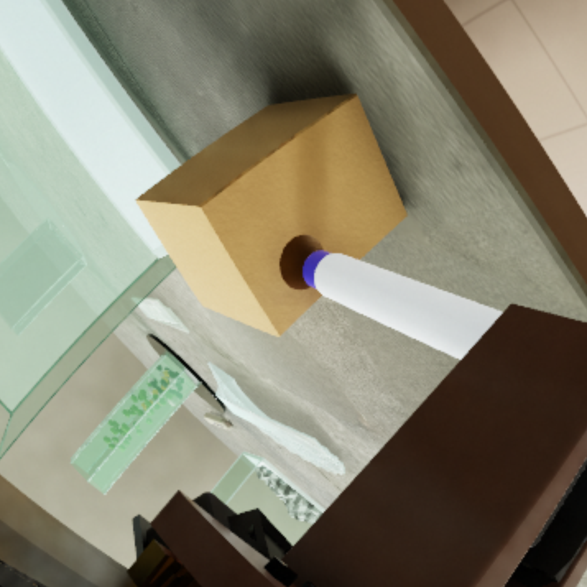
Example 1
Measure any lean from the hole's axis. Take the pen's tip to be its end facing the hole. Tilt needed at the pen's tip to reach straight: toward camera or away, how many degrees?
Toward, 4°
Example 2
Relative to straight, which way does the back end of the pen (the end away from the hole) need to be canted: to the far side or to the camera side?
Far side
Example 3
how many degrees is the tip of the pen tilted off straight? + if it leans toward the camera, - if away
-4°
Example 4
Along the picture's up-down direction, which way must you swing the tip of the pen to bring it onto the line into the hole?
Downward
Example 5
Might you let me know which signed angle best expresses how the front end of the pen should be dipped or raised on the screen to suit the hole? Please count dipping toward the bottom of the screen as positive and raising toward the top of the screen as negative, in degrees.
+6°
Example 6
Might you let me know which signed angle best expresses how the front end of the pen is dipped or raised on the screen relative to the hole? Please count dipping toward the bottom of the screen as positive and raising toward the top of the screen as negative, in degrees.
-6°
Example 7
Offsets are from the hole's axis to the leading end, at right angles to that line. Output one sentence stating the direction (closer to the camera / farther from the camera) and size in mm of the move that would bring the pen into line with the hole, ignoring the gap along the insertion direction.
Move it 3.4 mm closer to the camera.
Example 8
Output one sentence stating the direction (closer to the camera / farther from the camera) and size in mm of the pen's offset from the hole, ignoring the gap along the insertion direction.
The pen is 3.4 mm farther from the camera.
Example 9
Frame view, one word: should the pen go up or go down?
up
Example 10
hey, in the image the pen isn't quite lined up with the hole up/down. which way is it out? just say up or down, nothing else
down
